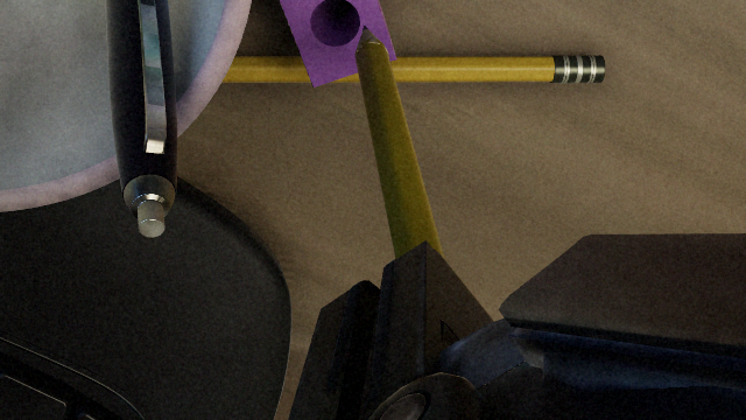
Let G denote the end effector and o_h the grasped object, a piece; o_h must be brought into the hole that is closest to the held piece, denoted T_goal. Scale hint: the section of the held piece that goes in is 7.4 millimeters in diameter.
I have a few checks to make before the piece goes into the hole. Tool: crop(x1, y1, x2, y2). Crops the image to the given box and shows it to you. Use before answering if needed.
crop(300, 0, 470, 170)
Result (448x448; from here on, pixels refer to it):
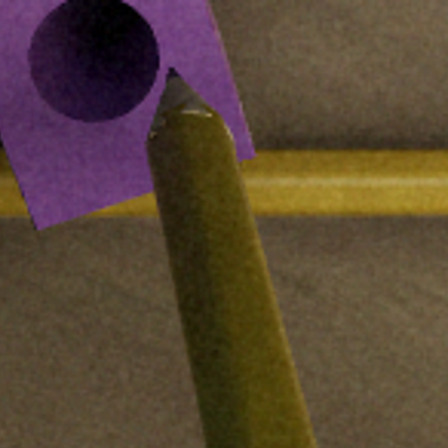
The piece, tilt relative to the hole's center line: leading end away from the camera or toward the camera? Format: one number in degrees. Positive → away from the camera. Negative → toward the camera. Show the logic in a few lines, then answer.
If it were straight, the piece would be seen about 19° from end-on
It's seen about 23° from end-on
Its back end leans 23 - 19 = 4° away from the camera, so its leading end points toward the camera
Final answer: -4
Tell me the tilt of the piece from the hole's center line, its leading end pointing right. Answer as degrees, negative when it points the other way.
-1
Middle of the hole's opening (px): (94, 59)
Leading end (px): (171, 70)
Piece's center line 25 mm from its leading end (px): (200, 192)
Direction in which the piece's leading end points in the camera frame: [-0.10, -0.57, 0.82]
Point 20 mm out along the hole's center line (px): (104, 138)
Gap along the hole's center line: 5.7 mm
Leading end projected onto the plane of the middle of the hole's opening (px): (166, 49)
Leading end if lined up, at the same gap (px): (96, 80)
